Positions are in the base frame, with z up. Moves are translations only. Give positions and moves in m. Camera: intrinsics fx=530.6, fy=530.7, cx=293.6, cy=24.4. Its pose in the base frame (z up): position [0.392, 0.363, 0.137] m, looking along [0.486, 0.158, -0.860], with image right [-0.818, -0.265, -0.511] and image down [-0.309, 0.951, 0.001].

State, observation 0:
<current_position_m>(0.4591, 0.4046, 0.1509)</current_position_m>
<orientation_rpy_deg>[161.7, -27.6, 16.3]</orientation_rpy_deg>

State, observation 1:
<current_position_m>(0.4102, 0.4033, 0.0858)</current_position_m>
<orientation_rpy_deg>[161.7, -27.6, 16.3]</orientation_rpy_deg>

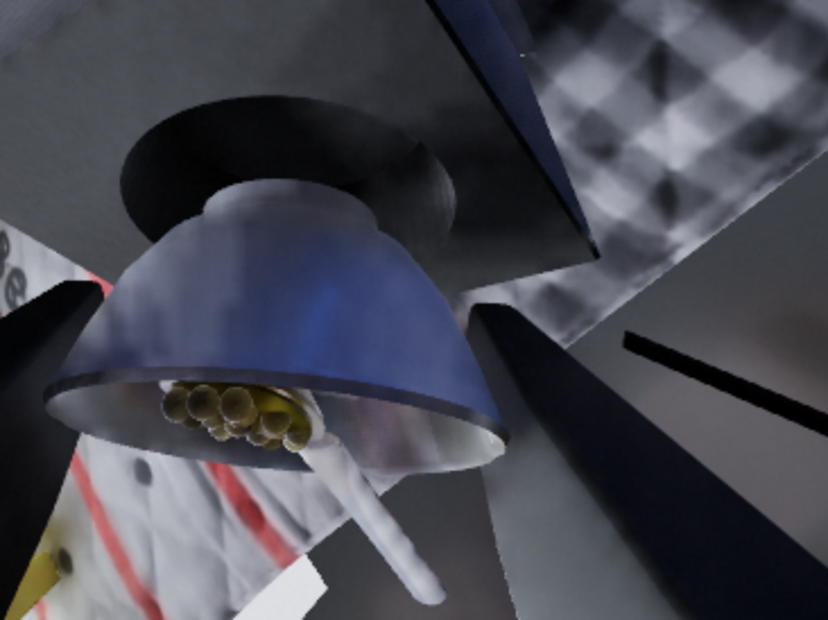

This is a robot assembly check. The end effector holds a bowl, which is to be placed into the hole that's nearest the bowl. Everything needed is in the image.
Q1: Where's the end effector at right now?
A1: (0.4102, 0.4033, 0.0858)
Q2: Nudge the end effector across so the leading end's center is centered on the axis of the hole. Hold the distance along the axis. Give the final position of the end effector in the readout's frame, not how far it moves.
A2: (0.4109, 0.4055, 0.0849)
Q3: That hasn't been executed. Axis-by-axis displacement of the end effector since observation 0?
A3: (-0.0489, -0.0013, -0.0651)
